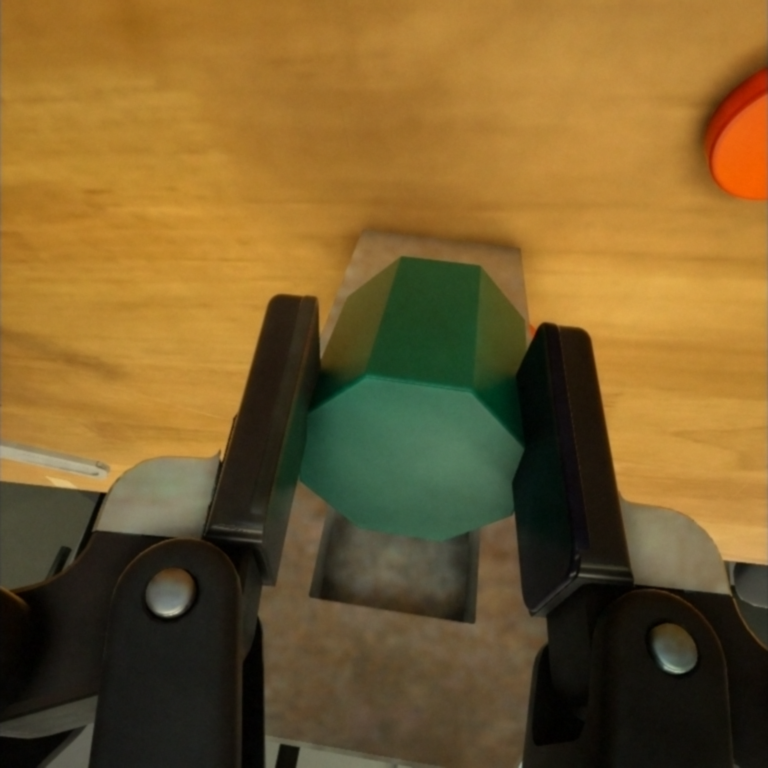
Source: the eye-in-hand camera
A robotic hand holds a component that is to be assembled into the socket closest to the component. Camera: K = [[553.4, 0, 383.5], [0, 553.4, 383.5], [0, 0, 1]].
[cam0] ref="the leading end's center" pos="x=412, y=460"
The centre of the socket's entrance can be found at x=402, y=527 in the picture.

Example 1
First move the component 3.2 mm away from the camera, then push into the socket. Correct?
No. That move goes the wrong way. Tilt the component's rear end 17° towards the camera, pivoting on its leading end. Shift the component 3.2 mm towards the camera. Then push it straight in.

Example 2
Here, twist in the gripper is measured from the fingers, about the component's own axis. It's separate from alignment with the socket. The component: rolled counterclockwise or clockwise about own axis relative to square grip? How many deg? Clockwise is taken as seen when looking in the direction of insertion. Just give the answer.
clockwise, 6°

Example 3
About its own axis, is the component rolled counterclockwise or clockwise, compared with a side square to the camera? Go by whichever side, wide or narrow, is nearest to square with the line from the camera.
clockwise
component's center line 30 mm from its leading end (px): x=425, y=346
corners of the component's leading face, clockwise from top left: x=384, y=396, x=460, y=407, x=448, y=544, x=350, y=528
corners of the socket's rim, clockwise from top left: x=340, y=445, x=484, y=466, x=475, y=624, x=308, y=597
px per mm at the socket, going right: 3.8
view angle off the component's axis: 42°
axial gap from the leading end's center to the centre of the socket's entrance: 34.0 mm
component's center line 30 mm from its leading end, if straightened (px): x=423, y=384
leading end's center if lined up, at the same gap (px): x=409, y=474
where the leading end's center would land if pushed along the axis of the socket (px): x=404, y=515
